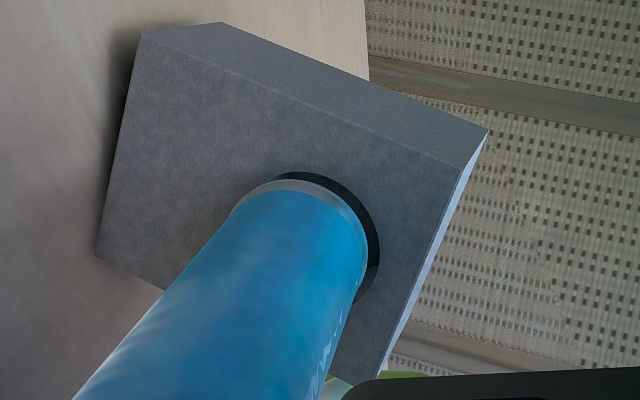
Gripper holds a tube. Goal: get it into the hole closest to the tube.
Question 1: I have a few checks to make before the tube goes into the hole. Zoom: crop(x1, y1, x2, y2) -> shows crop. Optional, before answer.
crop(120, 60, 460, 400)
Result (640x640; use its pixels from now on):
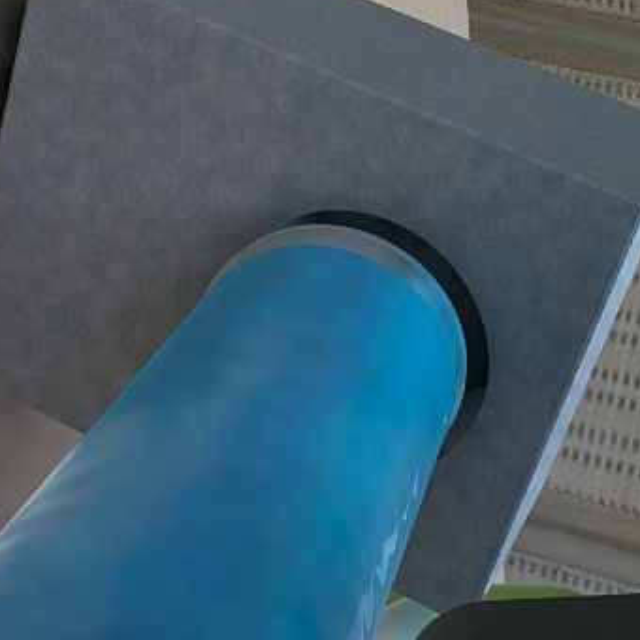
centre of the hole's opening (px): (351, 348)
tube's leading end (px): (333, 349)
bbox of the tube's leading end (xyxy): [204, 221, 467, 469]
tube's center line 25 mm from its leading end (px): (294, 417)
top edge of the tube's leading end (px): (329, 221)
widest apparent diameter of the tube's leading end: 271 px
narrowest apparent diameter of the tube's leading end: 237 px
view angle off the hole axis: 30 degrees
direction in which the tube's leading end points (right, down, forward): [0.21, -0.36, 0.91]
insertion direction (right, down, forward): [0.34, -0.29, 0.90]
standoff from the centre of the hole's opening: 0.29 cm
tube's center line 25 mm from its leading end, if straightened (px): (273, 405)
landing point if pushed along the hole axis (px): (339, 343)
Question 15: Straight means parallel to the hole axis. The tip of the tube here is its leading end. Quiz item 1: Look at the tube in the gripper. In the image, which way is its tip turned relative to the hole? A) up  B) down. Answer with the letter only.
A
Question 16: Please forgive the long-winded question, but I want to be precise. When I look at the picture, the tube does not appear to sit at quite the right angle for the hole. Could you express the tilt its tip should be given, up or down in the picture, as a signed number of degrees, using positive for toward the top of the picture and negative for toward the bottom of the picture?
-4°
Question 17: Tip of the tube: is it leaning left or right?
Left.
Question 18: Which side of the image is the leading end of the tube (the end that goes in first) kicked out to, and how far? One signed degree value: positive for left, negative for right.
8°
